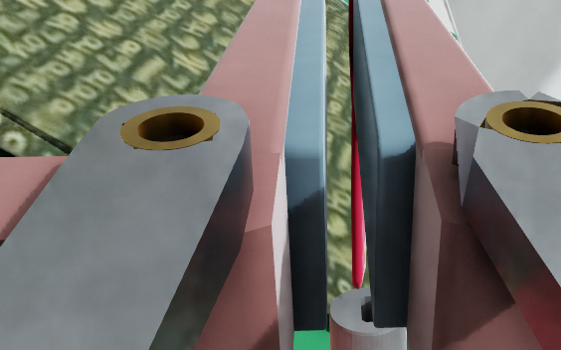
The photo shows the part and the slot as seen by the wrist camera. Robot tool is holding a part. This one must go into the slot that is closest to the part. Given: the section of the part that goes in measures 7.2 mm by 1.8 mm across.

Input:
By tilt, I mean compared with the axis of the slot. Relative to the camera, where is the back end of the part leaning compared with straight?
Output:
Toward the camera

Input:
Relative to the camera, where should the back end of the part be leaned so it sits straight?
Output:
Away from the camera

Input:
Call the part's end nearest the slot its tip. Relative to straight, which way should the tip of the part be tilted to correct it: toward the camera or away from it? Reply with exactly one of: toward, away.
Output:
toward

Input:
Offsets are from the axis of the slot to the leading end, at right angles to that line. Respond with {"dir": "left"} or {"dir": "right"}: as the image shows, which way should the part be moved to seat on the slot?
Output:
{"dir": "right"}

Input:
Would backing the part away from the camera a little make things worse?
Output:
Yes

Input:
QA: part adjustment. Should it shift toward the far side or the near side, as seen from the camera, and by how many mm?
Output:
Near side, 4.6 mm

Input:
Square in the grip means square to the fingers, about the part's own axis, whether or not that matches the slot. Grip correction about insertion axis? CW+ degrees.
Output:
-12.8°

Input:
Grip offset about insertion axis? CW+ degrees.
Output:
+12.8°

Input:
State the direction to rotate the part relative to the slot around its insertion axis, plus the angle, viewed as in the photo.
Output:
counterclockwise, 12.1°

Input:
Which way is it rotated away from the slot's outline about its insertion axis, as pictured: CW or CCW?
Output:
CW
